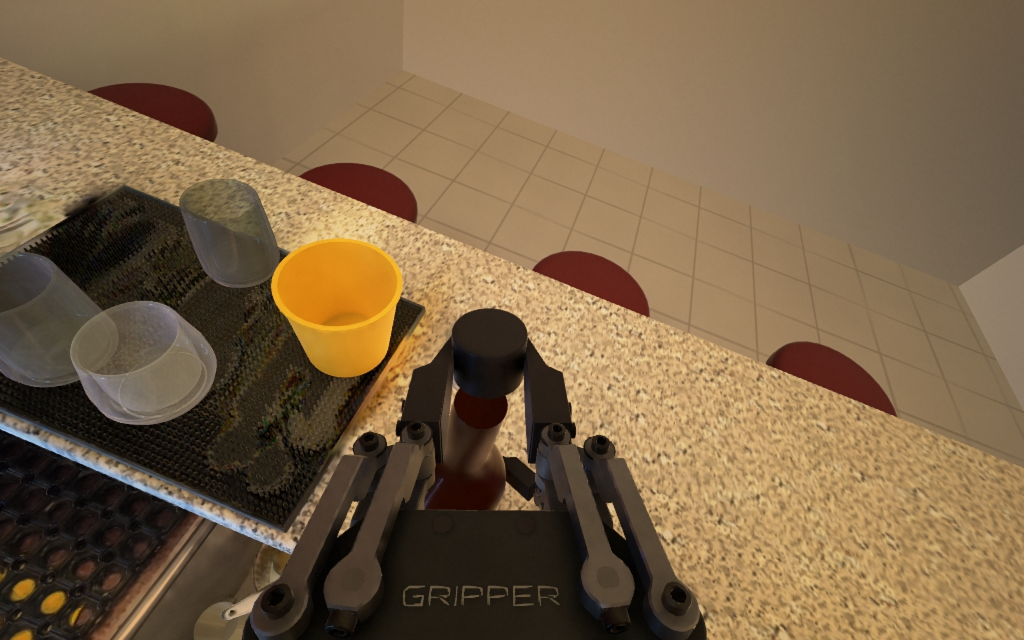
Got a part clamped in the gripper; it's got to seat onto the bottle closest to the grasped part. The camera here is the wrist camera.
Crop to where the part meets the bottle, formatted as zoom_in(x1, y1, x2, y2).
zoom_in(420, 320, 580, 480)
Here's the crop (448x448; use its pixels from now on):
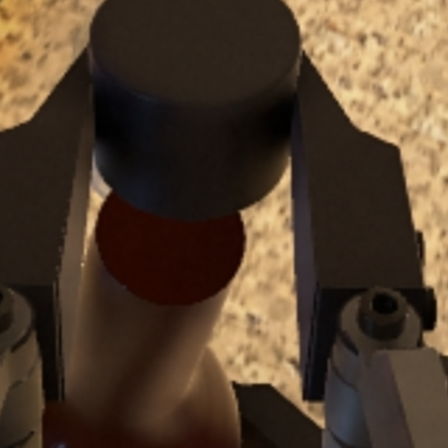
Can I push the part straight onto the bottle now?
No. Swing the part's rear end 12.1° to the right and 11.1° nearer to the camera, pivoting on its leading end. Move the part 1.8 mm to the right and 4.4 mm further from the camera. Then guide it straight on.
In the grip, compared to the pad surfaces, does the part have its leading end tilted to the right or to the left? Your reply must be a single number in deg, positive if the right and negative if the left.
0.0
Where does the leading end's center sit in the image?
(192, 144)
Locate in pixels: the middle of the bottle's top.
(172, 231)
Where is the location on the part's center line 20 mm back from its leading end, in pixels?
(195, 48)
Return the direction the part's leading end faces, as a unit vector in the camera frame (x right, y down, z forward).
[-0.06, 0.78, 0.62]
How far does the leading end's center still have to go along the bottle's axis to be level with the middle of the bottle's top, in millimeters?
37.3 mm
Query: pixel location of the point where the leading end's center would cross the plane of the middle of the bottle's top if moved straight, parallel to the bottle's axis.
(155, 248)
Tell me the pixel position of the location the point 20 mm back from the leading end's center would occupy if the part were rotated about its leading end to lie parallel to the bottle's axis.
(216, 74)
